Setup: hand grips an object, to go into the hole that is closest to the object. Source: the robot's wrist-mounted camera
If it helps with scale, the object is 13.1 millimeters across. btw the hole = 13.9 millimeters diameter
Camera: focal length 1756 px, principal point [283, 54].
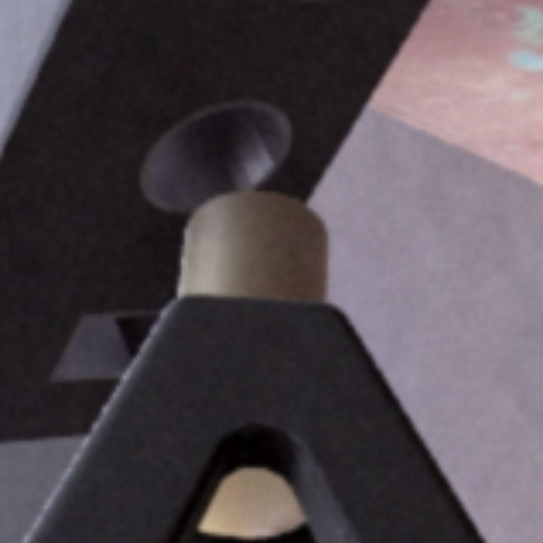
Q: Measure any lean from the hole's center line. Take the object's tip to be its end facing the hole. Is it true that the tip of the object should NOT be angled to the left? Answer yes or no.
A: no

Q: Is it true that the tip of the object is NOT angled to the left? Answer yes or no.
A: yes

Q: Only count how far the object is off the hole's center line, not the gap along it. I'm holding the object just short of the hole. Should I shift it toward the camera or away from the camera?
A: I should shift it away from the camera.

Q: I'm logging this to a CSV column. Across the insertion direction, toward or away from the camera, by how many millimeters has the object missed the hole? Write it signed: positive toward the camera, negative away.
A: 2.1

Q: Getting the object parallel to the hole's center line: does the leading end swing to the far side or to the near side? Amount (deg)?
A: 10° to the near side

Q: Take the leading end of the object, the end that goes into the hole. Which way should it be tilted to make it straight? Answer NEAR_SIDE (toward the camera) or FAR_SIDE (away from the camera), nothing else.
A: NEAR_SIDE
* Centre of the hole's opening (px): [217, 158]
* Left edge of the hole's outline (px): [151, 191]
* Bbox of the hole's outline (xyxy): [148, 107, 283, 207]
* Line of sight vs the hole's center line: 54°
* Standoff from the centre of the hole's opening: 11.6 mm
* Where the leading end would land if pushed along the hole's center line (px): [212, 146]
